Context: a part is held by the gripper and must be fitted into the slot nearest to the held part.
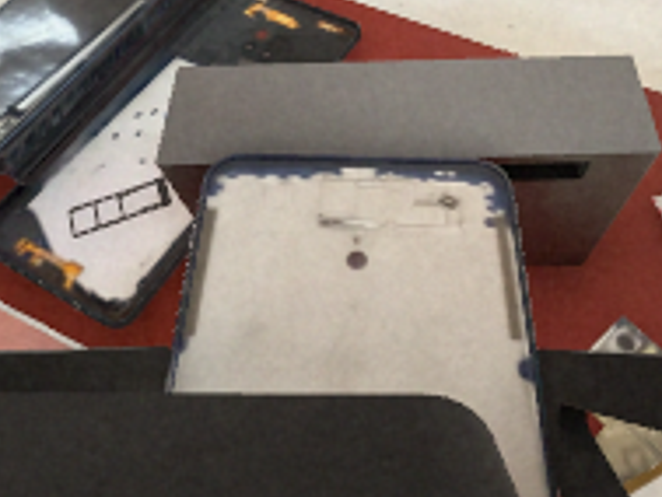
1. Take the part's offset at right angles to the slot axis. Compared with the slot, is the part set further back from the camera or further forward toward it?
Further forward
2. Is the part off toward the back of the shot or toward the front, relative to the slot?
Toward the front
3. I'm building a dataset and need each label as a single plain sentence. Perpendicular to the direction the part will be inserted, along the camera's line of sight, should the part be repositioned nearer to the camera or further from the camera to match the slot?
It should be repositioned further from the camera.
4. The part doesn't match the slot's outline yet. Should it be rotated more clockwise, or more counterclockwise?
It should be rotated more counterclockwise.
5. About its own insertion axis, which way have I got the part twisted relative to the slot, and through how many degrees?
Clockwise, through 5 degrees.
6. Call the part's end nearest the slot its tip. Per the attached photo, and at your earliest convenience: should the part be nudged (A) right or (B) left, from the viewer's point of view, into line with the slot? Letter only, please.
A
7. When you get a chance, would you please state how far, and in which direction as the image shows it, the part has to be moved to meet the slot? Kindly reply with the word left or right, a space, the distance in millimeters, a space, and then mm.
right 25.2 mm
